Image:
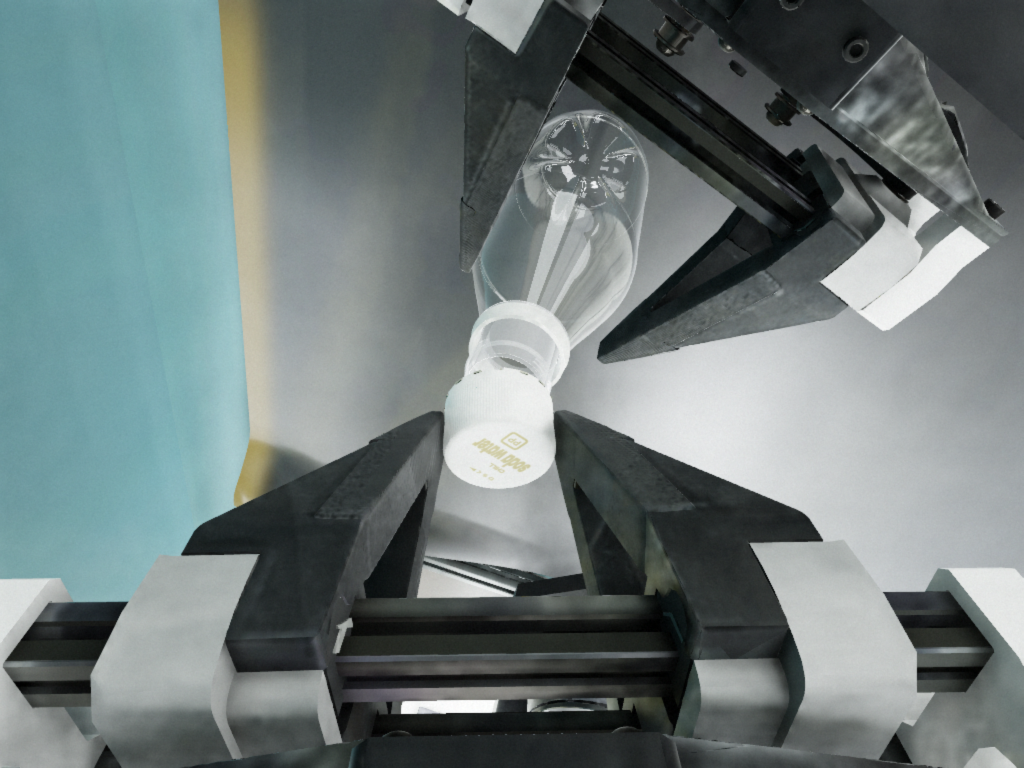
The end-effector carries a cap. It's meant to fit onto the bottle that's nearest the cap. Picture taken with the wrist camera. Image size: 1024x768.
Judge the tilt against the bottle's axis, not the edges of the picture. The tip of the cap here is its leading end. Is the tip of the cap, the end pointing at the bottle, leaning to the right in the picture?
No

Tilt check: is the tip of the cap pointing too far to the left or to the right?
left

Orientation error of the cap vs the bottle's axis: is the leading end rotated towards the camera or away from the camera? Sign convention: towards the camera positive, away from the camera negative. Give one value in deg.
2

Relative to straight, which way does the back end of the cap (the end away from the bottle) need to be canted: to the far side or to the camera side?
Camera side

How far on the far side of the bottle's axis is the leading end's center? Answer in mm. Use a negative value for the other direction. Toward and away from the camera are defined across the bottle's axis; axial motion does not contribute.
1.6

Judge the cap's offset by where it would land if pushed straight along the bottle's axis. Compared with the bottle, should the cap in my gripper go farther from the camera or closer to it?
It should go closer to the camera.
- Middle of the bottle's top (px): (504, 388)
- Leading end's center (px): (498, 406)
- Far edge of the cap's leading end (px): (485, 440)
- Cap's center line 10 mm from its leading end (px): (499, 433)
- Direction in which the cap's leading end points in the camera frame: [-0.03, -0.70, 0.71]
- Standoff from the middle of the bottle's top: 6.3 mm
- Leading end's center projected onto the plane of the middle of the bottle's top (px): (504, 392)
